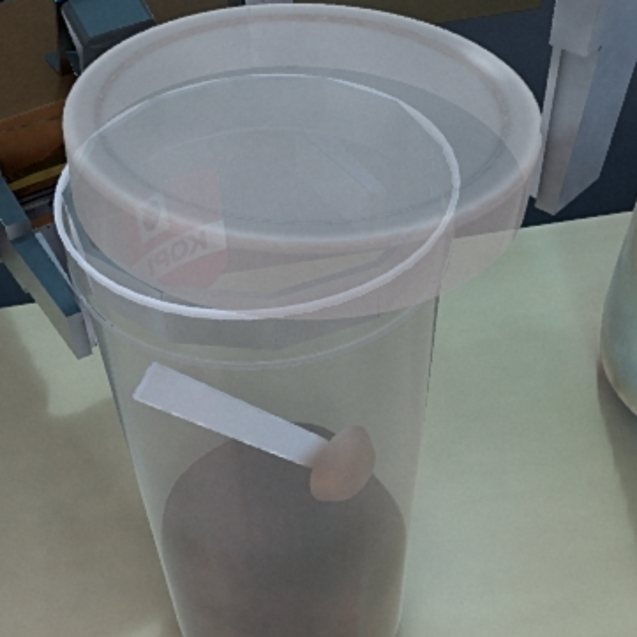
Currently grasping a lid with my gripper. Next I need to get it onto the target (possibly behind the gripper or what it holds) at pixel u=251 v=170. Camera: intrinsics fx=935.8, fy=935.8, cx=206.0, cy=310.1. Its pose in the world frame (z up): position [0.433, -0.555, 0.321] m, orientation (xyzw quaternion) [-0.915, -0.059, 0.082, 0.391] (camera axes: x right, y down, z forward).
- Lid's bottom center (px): (295, 170)
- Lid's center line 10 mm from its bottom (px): (297, 130)
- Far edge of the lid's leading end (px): (284, 65)
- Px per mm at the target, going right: 4.3
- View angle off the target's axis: 55 deg
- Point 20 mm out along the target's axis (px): (244, 95)
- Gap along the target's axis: 8 mm
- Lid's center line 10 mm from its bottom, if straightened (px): (293, 131)
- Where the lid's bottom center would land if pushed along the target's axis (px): (296, 201)

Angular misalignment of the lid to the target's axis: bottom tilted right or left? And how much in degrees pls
5 deg left

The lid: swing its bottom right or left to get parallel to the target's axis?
Right

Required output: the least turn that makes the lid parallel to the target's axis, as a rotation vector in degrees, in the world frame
[2, -4, 0]

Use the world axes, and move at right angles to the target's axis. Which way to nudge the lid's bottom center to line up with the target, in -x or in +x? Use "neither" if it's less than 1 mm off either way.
-x

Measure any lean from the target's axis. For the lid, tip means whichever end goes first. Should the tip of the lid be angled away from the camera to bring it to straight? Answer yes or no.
yes

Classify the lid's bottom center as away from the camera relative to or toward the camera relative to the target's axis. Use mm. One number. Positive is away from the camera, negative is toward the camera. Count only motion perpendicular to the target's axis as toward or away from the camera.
-13

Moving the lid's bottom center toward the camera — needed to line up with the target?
No

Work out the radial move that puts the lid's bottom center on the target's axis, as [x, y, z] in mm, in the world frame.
[-11.9, 11.5, 0.0]

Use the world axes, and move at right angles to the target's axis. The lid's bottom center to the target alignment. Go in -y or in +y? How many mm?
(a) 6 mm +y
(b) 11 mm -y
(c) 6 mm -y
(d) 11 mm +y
d
